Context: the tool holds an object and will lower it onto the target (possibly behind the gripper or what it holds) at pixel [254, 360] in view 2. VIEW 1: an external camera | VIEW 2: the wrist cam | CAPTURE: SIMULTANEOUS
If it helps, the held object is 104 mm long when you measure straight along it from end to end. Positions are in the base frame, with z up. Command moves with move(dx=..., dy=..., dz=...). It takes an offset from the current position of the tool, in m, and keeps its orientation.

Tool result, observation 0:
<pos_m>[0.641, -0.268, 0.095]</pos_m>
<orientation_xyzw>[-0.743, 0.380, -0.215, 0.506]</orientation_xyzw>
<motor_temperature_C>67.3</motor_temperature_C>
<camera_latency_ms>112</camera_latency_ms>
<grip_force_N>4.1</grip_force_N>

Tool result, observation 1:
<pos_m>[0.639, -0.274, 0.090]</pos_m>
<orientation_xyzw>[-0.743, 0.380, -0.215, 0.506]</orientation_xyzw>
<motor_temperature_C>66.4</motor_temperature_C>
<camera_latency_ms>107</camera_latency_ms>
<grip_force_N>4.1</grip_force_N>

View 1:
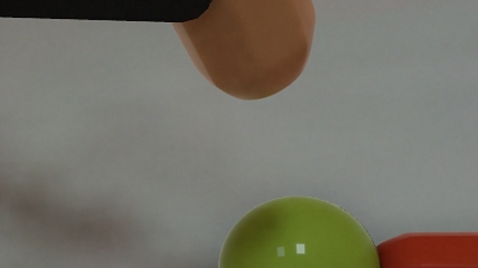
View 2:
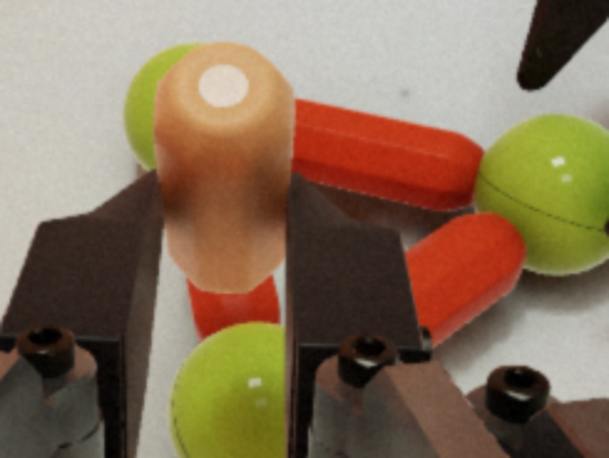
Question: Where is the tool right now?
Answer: [0.639, -0.274, 0.090]

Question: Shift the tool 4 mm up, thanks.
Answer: move(dx=0.000, dy=0.000, dz=0.004)

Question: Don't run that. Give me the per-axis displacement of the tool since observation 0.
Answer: [-0.002, -0.006, -0.005]

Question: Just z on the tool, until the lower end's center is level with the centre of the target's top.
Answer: move(dx=0.000, dy=0.000, dz=-0.011)
